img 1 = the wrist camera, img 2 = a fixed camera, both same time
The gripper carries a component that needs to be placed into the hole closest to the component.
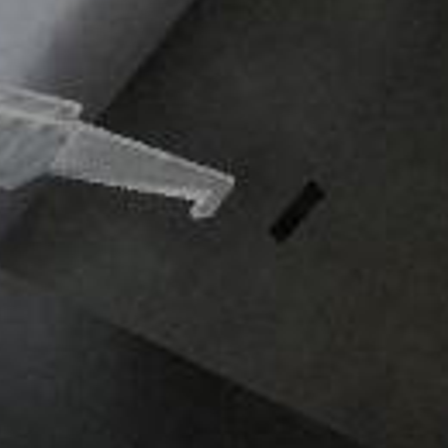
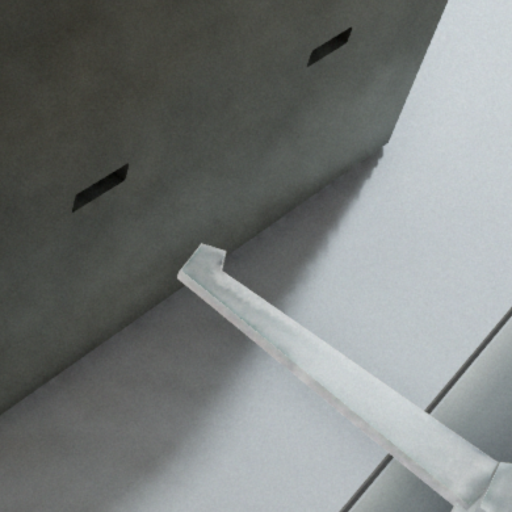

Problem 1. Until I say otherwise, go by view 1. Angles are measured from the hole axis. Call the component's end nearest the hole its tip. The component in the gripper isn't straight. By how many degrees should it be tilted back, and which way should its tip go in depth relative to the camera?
3°, tip toward the camera
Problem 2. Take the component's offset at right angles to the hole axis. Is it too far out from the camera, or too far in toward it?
Too far out from the camera, 3.1 mm.
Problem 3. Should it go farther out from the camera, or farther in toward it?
Farther in toward the camera, 3.1 mm.
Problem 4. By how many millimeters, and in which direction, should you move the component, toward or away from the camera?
3.1 mm toward the camera
